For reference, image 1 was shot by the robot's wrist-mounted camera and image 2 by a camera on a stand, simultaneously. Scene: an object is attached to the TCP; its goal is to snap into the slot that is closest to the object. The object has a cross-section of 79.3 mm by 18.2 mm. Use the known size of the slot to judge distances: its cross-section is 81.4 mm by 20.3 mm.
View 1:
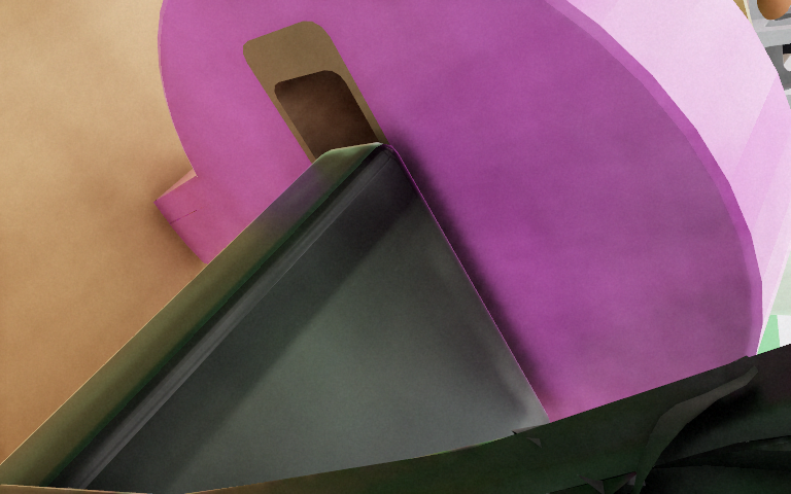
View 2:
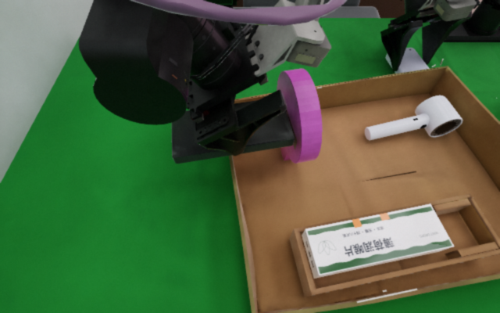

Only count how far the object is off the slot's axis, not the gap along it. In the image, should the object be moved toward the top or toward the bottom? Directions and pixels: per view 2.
Top
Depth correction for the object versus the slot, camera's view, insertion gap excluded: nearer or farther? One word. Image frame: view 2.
farther
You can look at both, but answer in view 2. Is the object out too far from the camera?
No
